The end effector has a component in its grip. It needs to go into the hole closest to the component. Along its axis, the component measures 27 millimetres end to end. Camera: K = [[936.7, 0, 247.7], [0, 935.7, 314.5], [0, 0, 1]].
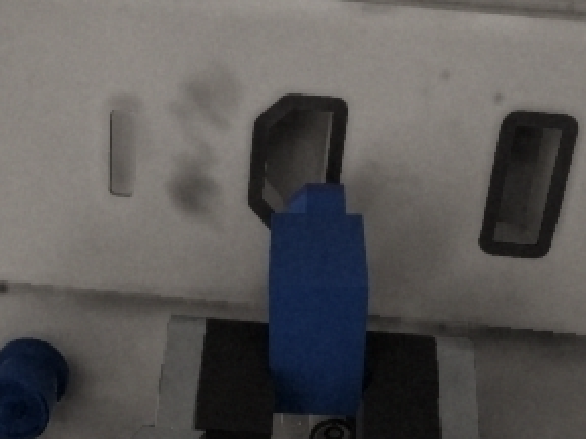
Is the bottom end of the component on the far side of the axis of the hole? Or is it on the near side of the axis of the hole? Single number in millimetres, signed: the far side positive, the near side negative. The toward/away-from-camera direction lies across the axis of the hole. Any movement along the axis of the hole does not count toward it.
+6.2
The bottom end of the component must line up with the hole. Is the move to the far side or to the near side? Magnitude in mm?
near side, 6.2 mm
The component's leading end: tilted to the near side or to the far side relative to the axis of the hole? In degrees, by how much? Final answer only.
near side, 13°
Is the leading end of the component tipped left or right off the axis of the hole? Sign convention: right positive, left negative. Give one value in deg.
0
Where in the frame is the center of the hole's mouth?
[296, 167]
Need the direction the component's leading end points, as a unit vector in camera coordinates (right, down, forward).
[0.05, -0.62, 0.79]
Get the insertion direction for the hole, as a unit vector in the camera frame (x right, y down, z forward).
[0.05, -0.42, 0.90]
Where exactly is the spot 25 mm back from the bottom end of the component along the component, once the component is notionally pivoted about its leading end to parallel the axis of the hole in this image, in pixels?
[317, 305]
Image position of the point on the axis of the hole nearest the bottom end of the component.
[295, 195]
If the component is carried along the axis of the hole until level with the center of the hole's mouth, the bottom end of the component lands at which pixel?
[313, 204]
